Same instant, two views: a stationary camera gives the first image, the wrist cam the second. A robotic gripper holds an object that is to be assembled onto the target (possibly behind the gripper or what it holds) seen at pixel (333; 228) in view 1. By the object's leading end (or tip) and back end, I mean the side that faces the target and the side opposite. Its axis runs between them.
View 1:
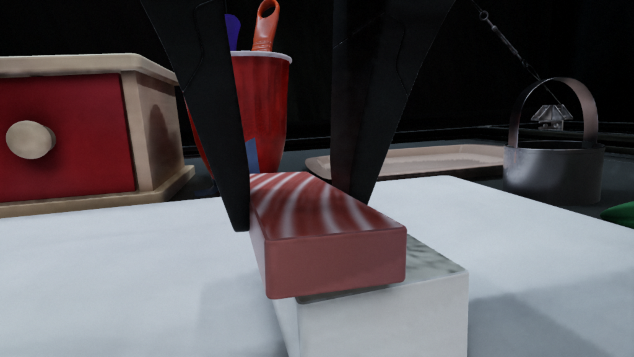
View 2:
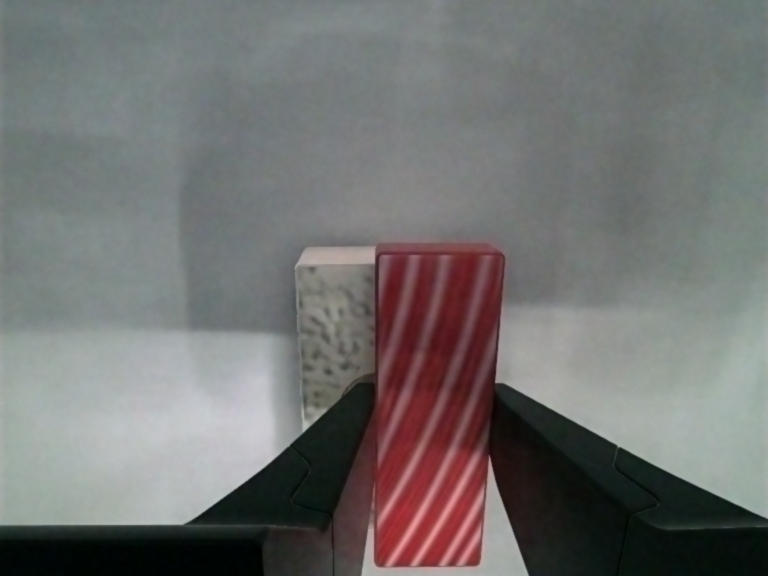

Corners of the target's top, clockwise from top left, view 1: (255, 206), (349, 194), (472, 267), (296, 301)
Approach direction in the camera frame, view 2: [-0.07, -0.25, 0.96]

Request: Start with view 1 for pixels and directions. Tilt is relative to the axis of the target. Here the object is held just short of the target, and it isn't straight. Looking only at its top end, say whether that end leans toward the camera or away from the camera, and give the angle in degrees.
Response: Away from the camera, 2°
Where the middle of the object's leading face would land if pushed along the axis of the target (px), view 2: (426, 397)
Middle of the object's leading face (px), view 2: (427, 400)

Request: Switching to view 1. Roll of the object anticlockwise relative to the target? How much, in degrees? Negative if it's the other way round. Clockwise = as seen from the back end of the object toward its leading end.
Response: 0
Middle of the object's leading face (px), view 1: (295, 231)

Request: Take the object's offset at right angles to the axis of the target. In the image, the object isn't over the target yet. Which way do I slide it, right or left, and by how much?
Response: Right, 10.5 mm

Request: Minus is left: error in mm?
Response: -10.5 mm
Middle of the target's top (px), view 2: (378, 409)

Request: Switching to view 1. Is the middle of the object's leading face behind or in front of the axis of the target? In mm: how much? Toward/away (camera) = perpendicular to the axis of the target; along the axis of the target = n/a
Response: 5.4 mm in front

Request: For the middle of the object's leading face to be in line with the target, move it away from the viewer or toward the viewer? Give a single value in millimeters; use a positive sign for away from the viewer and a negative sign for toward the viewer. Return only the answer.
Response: 5.4
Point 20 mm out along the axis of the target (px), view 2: (385, 460)
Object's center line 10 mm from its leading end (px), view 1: (295, 195)
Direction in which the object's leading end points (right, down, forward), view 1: [0.01, 0.99, 0.16]

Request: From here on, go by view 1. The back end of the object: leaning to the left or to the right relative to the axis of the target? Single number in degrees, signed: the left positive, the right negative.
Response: -3
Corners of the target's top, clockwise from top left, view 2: (293, 264), (461, 262), (449, 529), (306, 536)
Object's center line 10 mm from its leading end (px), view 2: (433, 423)
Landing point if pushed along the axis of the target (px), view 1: (296, 237)

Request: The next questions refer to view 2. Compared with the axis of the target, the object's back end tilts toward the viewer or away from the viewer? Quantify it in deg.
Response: 0°
